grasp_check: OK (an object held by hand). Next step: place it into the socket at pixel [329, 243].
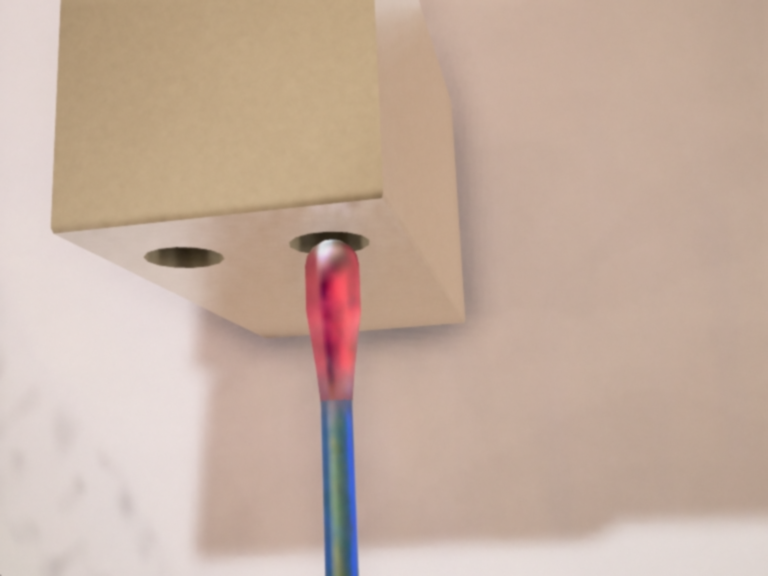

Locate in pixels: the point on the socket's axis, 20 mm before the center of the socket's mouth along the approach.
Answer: (334, 411)
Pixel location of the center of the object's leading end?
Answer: (331, 240)
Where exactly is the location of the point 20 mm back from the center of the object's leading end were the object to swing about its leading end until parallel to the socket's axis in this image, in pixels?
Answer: (337, 423)
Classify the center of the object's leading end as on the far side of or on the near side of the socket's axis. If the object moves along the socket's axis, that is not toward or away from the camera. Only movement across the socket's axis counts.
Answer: Near side
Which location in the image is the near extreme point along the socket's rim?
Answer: (329, 231)
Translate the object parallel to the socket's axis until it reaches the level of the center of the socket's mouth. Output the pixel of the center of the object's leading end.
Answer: (330, 222)
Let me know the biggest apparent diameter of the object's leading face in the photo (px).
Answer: 45
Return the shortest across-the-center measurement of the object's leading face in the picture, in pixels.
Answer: 12
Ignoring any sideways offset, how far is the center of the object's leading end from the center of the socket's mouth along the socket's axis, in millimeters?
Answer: 2.1 mm
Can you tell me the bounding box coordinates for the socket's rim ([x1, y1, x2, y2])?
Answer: [289, 231, 369, 254]
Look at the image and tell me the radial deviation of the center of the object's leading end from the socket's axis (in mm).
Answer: 8.4
